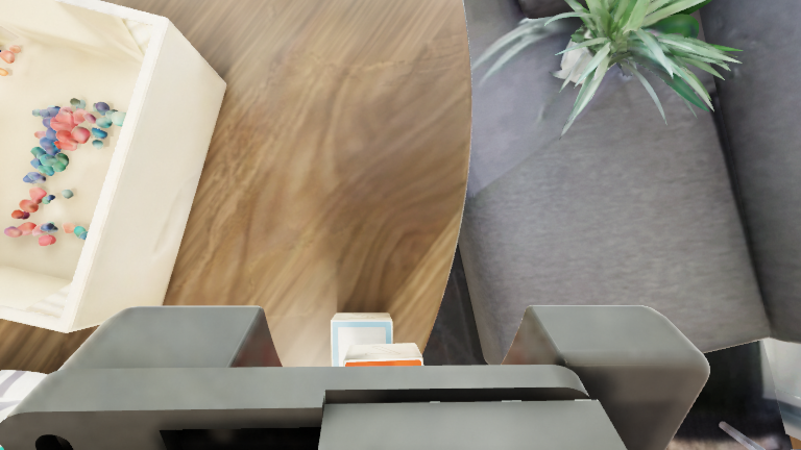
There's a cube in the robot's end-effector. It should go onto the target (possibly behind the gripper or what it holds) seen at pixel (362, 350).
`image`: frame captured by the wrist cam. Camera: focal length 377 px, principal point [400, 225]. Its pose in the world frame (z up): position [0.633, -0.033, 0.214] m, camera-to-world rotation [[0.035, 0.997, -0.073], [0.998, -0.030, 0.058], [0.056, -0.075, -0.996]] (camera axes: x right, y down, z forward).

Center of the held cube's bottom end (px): [383, 378]
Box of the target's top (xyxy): [331, 320, 392, 381]
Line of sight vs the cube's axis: 17°
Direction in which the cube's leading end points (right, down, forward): [-0.05, 0.08, 1.00]
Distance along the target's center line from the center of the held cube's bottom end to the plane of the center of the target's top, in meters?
Unclear from nearly end-on: probably 0.0070 to 0.0270 m. A look from the side would settle it.
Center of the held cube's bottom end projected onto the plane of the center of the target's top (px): [383, 368]
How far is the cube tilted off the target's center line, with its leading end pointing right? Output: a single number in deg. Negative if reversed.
0
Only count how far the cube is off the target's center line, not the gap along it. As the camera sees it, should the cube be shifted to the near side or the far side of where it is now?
the near side
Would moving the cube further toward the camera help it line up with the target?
Yes
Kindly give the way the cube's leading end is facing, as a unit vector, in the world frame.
[0.01, 0.00, -1.00]
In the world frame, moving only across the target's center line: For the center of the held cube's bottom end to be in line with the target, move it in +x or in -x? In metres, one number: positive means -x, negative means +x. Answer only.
+0.0088
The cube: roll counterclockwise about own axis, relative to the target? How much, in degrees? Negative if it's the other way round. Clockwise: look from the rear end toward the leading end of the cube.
+1
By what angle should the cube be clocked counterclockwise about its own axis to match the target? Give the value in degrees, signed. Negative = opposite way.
-1
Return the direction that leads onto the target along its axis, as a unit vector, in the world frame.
[0.00, 0.00, -1.00]
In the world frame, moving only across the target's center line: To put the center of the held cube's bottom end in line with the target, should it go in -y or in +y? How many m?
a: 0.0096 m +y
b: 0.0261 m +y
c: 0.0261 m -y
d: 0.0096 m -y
d
